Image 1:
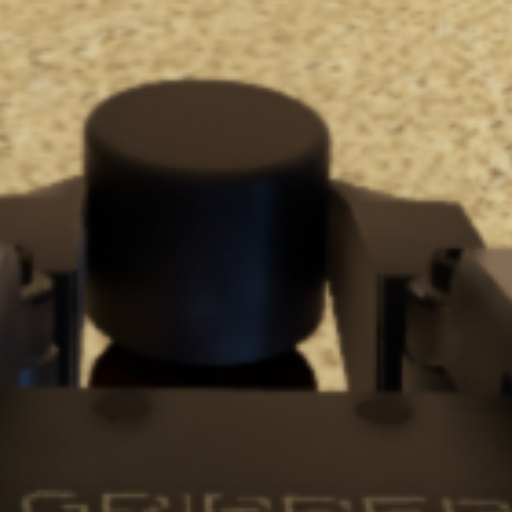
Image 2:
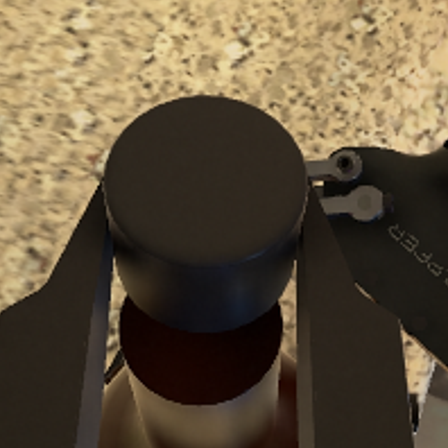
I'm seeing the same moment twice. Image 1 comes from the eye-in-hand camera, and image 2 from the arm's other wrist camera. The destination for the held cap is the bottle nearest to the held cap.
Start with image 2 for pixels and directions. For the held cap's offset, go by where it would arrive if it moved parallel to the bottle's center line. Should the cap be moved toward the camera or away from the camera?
toward the camera

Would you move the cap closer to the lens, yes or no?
Yes

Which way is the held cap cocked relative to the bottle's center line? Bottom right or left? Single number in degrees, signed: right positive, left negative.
-2

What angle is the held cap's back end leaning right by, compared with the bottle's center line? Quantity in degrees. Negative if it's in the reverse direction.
2

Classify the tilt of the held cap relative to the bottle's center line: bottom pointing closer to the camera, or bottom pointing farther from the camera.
closer

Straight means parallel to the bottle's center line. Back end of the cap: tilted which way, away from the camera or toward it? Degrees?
Away from the camera, 5°
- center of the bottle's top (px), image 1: (202, 379)
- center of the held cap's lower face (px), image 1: (202, 299)
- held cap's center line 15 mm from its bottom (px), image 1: (205, 189)
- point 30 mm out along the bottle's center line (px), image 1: (200, 157)
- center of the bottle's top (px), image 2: (200, 322)
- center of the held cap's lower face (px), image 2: (205, 249)
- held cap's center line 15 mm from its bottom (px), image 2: (205, 204)
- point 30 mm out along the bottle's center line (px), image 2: (194, 251)
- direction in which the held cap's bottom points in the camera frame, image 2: [-0.05, 0.50, 0.86]
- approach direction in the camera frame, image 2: [-0.02, 0.43, 0.90]
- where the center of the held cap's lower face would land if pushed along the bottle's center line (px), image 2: (205, 256)
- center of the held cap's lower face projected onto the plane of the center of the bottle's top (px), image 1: (202, 319)

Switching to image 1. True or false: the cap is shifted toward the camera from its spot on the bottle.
False

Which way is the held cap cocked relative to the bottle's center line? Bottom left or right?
left
